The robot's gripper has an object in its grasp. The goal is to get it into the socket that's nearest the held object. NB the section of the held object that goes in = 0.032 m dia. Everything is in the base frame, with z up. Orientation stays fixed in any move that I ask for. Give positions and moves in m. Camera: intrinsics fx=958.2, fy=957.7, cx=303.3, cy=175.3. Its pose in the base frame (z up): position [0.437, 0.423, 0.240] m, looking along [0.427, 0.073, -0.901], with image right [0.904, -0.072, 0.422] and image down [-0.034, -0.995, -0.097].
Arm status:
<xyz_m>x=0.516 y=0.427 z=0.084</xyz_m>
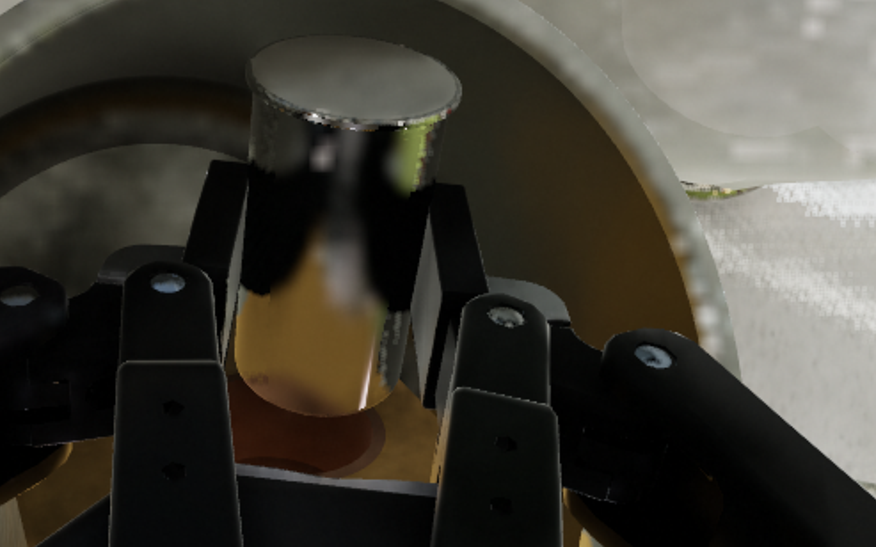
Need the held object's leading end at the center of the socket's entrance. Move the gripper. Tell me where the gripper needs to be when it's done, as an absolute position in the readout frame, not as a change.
x=0.508 y=0.417 z=0.085

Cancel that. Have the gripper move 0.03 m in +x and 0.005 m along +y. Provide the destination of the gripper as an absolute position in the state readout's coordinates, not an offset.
x=0.546 y=0.432 z=0.084
